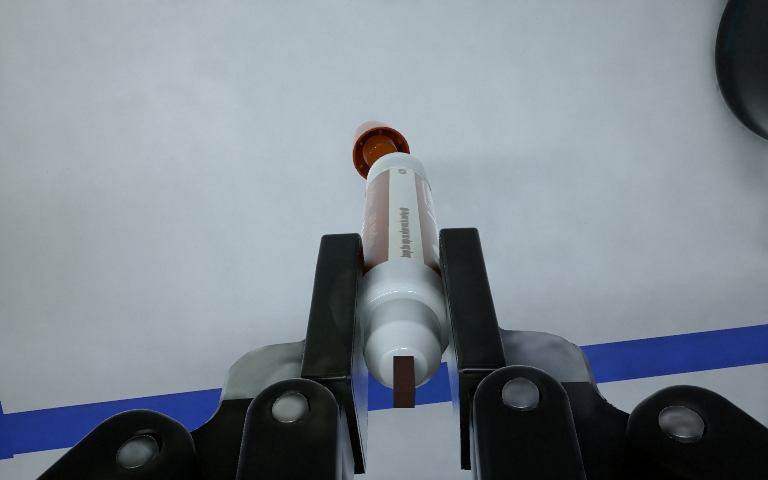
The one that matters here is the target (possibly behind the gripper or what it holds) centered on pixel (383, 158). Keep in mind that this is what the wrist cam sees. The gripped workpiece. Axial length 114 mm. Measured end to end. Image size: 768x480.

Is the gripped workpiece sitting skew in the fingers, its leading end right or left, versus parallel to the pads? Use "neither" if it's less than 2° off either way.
neither
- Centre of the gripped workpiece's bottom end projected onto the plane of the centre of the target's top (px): (388, 166)
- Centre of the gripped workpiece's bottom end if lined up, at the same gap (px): (391, 174)

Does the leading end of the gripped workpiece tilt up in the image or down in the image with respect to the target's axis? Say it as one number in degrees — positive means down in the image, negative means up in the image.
-2

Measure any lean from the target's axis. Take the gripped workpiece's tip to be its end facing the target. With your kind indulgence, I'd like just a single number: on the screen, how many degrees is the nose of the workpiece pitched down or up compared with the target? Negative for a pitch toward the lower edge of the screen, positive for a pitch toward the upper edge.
+2°

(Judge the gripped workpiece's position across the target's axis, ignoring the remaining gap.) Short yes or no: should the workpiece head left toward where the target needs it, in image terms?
Yes

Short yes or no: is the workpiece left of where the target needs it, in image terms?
No
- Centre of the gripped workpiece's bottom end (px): (398, 182)
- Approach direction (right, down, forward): [-0.11, -0.31, 0.94]

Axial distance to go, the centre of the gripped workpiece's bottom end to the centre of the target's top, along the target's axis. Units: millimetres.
Can't tell exactly when looking along the axis: roughly 1 to 25 mm. A look from the side would help.

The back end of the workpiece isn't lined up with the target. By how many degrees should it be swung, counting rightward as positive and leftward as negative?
+7°

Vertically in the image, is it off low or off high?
Low

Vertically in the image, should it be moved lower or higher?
Higher
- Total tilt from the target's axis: 7°
